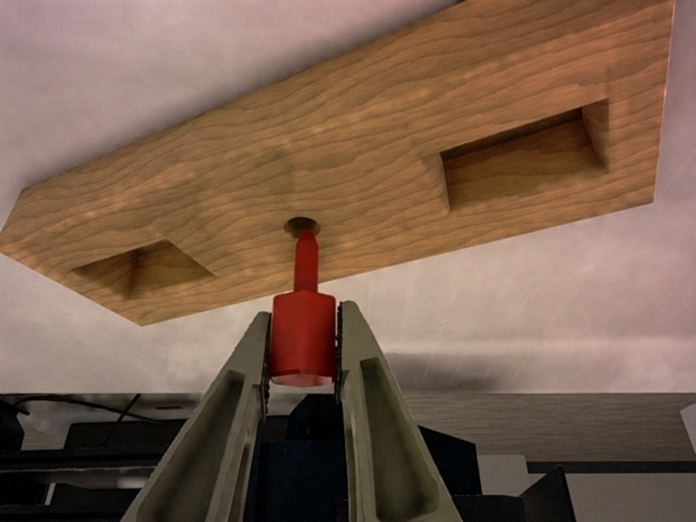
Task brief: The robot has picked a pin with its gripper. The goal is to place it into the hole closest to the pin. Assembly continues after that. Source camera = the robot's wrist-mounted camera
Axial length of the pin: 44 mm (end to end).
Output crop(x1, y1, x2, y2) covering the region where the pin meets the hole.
crop(240, 200, 370, 330)
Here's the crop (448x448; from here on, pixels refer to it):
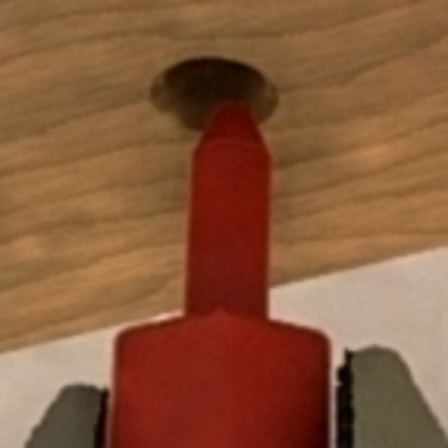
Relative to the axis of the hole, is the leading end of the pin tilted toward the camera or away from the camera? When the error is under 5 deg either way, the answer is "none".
Toward
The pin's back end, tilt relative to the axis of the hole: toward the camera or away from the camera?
Away
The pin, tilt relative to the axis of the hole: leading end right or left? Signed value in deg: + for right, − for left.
-1
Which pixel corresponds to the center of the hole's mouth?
(214, 96)
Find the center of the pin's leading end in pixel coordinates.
(233, 109)
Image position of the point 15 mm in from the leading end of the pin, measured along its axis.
(227, 268)
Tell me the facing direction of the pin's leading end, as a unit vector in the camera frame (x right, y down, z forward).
[-0.01, -0.90, 0.44]
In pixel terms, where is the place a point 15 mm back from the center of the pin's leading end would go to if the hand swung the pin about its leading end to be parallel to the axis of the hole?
(225, 257)
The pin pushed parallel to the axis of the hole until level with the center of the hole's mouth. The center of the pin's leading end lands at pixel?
(233, 98)
